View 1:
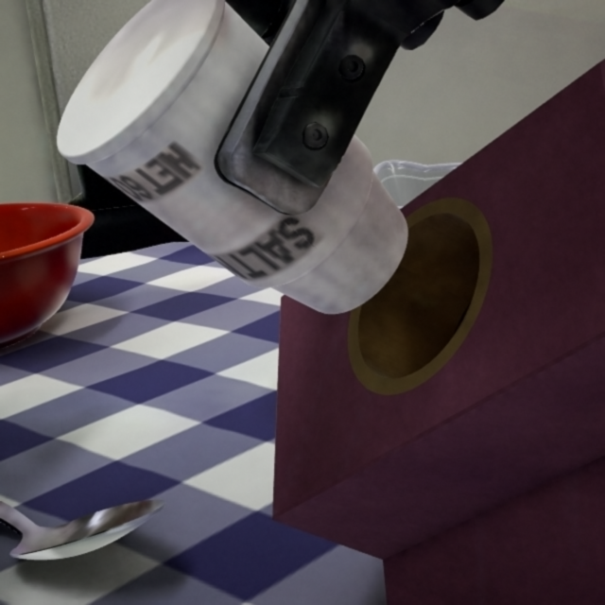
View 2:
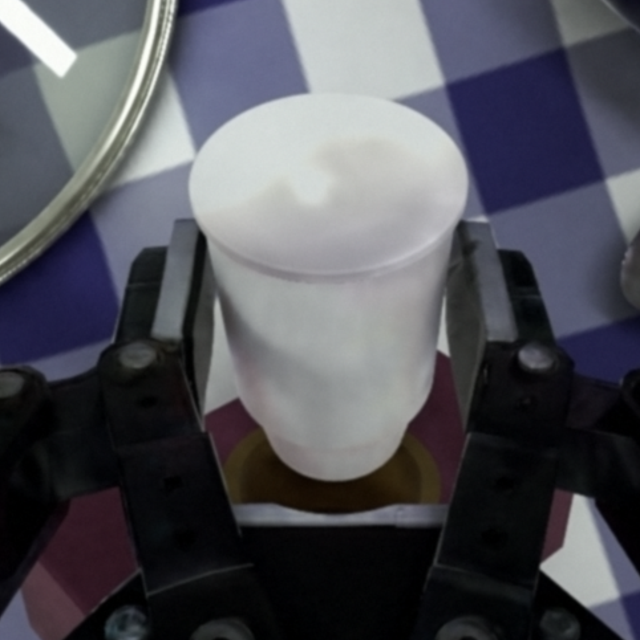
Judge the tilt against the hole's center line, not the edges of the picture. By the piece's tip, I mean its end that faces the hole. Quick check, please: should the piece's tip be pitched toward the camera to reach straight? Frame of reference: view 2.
Yes

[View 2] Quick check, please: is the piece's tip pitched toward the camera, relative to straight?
No

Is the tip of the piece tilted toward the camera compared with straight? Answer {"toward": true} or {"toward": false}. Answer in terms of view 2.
{"toward": false}

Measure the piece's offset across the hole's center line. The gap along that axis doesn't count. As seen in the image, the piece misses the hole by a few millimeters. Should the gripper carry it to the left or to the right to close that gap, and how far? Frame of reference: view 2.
To the left, 1.0 mm

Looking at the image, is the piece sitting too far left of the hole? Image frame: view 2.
No

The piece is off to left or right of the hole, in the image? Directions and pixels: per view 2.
Right

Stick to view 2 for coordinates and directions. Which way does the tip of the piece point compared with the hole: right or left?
Right
